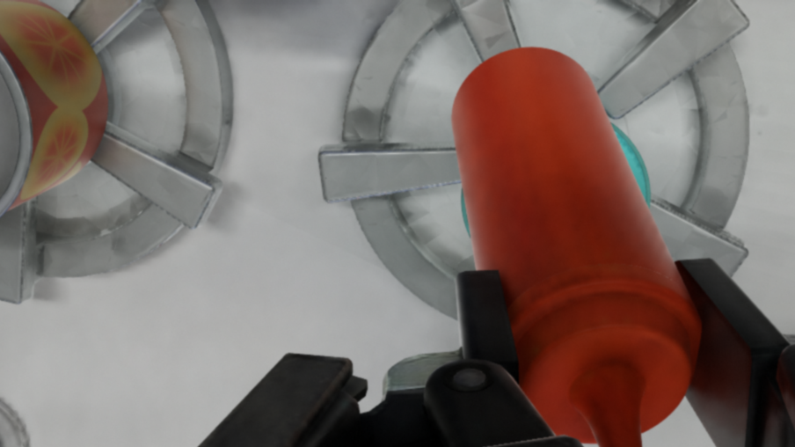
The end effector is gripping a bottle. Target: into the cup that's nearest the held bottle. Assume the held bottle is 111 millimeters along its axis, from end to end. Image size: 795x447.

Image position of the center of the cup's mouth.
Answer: [554, 200]
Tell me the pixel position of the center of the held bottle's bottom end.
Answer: [524, 114]
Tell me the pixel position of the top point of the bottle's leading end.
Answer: [531, 45]
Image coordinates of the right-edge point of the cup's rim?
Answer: [646, 202]
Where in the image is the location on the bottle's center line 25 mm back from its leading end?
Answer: [541, 169]
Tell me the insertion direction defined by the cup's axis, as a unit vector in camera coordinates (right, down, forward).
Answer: [0.10, -0.29, 0.95]
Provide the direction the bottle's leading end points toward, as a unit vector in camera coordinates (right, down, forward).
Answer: [-0.03, -0.59, 0.80]
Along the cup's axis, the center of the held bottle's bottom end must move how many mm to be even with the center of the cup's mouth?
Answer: Unclear when looking along the axis: probably 0 to 25 mm. A side view would settle it.
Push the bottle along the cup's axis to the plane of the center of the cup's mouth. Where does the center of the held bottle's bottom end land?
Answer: [522, 107]
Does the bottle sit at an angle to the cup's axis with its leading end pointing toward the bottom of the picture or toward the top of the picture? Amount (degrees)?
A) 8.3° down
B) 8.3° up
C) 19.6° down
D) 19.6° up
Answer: D
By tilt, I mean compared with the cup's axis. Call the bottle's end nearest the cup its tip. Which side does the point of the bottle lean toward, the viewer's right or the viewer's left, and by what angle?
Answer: The viewer's left, 7.2°
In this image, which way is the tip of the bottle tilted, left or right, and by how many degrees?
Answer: Left, 7.2 degrees
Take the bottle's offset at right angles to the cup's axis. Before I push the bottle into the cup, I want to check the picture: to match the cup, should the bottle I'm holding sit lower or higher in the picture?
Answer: lower
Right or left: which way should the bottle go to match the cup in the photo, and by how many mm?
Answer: Right, 9.1 mm
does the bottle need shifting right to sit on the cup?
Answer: yes
